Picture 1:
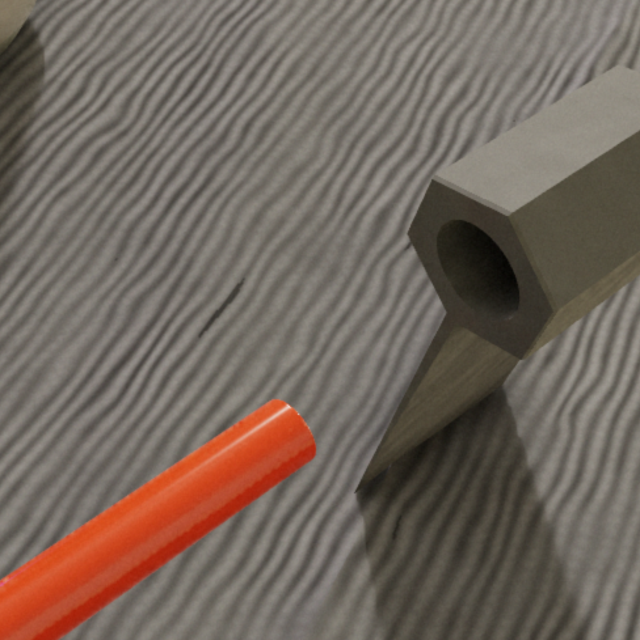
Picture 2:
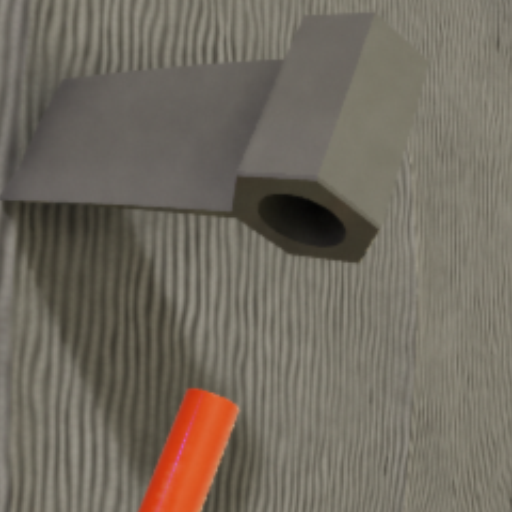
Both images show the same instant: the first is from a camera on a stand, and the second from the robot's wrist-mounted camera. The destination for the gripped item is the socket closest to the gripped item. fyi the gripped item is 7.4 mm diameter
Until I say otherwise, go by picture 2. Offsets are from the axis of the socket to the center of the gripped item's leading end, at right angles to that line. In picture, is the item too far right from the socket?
No
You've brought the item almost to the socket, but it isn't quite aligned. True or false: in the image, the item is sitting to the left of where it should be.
True
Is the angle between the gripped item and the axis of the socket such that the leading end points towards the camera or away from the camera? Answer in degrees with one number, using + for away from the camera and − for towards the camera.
0.2
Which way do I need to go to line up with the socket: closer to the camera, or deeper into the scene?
Closer to the camera.
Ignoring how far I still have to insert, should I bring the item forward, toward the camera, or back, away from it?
I should bring it forward.
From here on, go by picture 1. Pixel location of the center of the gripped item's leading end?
(292, 429)
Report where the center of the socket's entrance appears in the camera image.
(477, 271)
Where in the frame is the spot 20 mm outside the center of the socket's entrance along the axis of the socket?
(339, 363)
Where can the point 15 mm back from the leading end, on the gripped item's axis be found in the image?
(170, 513)
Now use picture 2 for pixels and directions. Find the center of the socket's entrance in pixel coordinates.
(301, 221)
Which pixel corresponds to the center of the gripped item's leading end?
(213, 399)
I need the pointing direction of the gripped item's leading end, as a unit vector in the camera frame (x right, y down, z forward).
[0.37, -0.90, 0.25]
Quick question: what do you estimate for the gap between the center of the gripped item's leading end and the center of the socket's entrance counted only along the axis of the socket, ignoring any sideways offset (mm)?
26.9
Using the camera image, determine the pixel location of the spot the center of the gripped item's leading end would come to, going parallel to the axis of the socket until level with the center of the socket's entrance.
(281, 226)
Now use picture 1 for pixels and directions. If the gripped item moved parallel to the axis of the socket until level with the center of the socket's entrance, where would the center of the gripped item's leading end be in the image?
(479, 301)
